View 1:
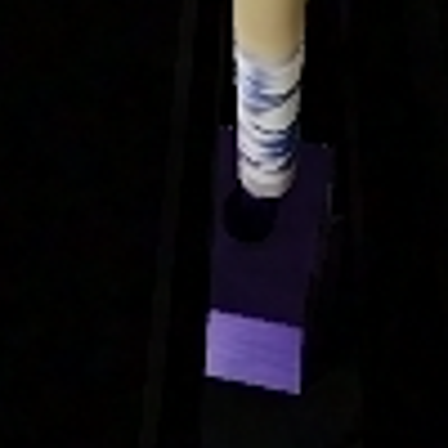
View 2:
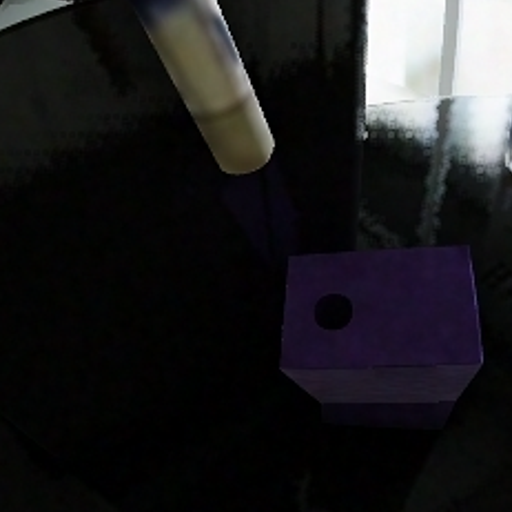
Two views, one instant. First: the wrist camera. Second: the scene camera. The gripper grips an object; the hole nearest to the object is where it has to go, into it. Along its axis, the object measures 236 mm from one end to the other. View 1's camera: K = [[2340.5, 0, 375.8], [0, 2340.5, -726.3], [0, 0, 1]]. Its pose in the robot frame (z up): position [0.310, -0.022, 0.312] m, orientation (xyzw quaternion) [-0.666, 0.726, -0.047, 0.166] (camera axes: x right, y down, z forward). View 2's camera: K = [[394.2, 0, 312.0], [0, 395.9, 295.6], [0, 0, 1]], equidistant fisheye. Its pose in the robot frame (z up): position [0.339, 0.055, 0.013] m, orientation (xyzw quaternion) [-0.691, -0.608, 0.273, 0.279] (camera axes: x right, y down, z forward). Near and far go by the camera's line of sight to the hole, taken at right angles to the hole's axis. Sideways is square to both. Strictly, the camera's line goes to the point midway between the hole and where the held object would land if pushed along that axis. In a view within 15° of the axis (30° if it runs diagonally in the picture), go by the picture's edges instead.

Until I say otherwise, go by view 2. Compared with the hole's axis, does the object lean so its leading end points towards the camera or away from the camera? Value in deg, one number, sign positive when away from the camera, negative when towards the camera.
-5
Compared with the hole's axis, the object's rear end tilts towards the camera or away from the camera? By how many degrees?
away, 5 degrees
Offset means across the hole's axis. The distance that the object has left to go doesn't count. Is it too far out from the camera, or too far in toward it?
Too far out from the camera, 6 mm.
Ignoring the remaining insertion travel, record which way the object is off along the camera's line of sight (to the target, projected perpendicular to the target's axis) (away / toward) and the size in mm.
Away, 6 mm
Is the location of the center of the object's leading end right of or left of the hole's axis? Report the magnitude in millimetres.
left, 2 mm
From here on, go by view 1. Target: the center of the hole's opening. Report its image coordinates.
(249, 213)
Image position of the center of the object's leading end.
(267, 169)
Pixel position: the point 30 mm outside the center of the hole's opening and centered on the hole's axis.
(247, 152)
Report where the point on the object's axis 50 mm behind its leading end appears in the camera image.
(269, 80)
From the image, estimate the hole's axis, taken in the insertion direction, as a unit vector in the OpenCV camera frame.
[-0.03, 0.60, 0.80]
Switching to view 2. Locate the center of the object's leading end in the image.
(249, 158)
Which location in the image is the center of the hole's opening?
(333, 311)
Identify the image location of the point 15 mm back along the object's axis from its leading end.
(200, 57)
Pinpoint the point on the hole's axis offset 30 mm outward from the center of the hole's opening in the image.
(295, 227)
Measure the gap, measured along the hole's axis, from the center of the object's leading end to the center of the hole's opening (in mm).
40 mm
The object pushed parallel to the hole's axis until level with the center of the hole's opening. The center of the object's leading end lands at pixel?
(316, 293)
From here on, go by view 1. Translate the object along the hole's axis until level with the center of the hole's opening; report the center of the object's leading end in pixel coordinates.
(268, 249)
